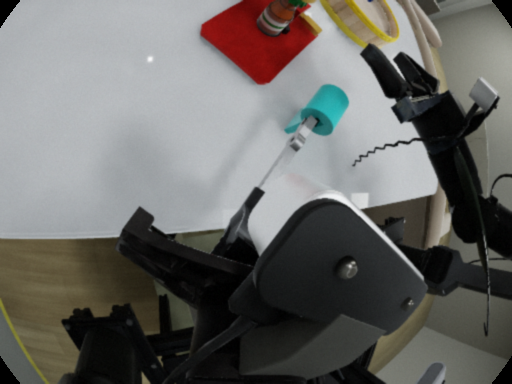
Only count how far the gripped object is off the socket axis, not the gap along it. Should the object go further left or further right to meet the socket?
right
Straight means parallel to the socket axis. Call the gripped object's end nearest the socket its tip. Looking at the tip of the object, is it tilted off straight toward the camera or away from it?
Toward
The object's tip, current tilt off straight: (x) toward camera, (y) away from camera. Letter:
x
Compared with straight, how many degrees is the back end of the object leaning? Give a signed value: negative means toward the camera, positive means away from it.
+6°
